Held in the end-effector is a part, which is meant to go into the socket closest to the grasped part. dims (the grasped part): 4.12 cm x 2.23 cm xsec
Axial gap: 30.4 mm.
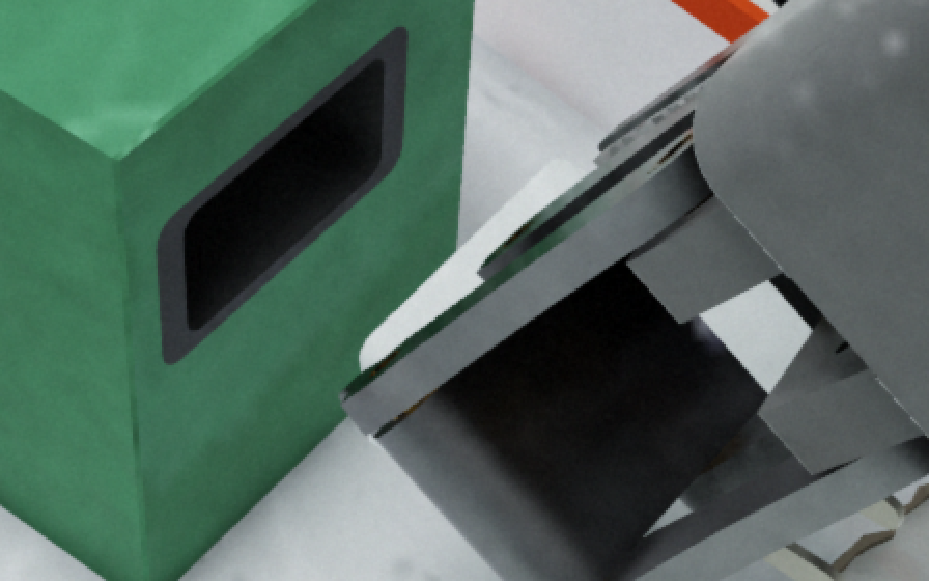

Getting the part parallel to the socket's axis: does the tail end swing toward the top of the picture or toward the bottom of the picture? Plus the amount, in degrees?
1° up
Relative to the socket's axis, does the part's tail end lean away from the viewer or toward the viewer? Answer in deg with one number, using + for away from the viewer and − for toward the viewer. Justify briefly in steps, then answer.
Leading end at (462, 297)
50 mm back along its center line: (779, 496)
If it were straight, that would be at (788, 492)
The difference has a component of 4.3 px toward the viewer
At about 1.86 px/mm, that's 4.3 / 1.86 = 2.3 mm
Its tail end leans asin(2.3 / 50) = 3° that way, so its leading end points away from the viewer
=> -3
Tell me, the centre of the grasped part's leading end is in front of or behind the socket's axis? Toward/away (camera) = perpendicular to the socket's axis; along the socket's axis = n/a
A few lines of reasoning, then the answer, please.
Leading end at (462, 297), socket at (287, 193)
Gap along the axis ≈ 30.4 mm
Pushed straight in, it lands at (283, 189)
Its miss has a component of 5.4 px toward the viewer
Scale that way ≈ 3.27 px/mm
Offset = 5.4 / 3.27 = 1.7 mm
=> in front
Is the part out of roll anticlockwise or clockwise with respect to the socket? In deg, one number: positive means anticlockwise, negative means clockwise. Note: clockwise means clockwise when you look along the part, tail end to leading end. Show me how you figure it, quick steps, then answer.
Across its leading end, its midline runs from (359, 398) to (560, 201)
Matched to the socket, that would run from (359, 387) to (559, 212)
So it's rolled about 6° anticlockwise
=> +6
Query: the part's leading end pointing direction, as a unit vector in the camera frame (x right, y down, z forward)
[-0.76, -0.47, 0.44]
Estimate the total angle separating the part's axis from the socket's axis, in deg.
3
